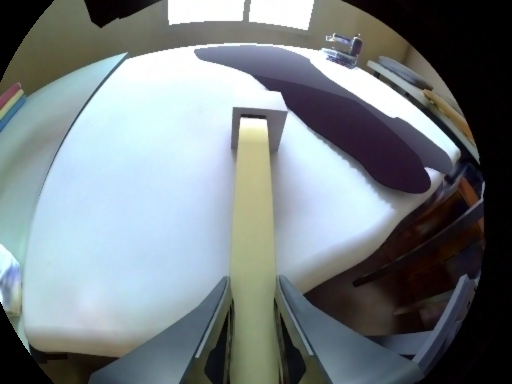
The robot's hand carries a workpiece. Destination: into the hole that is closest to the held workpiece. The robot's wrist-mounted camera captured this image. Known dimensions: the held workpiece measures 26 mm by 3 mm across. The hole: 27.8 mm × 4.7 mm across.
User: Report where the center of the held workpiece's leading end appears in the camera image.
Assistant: (253, 119)
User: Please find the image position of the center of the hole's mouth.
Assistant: (253, 116)
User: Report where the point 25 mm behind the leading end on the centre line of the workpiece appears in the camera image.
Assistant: (253, 134)
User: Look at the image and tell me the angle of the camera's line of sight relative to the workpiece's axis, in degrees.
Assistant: 33
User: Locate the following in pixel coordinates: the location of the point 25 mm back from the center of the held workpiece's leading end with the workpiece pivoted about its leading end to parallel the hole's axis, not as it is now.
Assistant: (255, 134)
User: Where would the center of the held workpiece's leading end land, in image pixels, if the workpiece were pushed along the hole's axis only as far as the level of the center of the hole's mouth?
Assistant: (253, 113)
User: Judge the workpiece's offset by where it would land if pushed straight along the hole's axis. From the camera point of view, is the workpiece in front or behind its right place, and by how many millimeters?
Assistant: In front, 3.6 mm
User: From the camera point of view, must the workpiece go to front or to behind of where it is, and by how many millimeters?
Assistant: To behind, 3.6 mm
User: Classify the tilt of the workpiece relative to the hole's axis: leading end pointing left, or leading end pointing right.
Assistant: right
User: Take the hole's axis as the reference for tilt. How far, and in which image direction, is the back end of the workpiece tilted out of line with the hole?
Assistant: 3° to the left
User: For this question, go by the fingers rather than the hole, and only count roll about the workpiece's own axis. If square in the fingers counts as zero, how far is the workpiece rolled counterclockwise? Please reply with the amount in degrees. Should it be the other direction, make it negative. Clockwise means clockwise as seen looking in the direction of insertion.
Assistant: -6
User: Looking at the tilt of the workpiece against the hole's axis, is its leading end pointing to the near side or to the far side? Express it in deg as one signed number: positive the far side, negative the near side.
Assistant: -1
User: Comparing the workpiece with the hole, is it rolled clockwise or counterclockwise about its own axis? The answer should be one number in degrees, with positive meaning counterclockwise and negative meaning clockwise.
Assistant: 0
